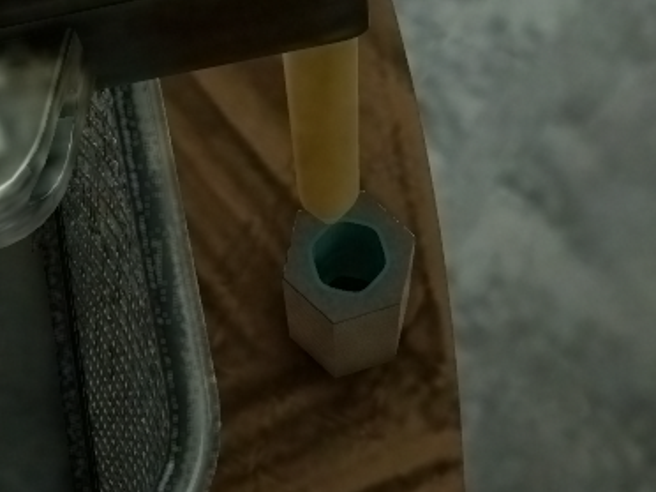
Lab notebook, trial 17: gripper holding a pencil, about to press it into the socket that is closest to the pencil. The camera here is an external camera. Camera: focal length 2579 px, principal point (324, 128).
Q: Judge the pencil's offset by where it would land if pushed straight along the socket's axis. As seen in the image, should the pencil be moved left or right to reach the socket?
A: Right
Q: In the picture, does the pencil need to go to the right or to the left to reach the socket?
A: It needs to go to the right.
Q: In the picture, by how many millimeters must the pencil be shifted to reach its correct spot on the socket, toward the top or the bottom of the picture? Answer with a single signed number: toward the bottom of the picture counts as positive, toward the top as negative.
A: +3 mm
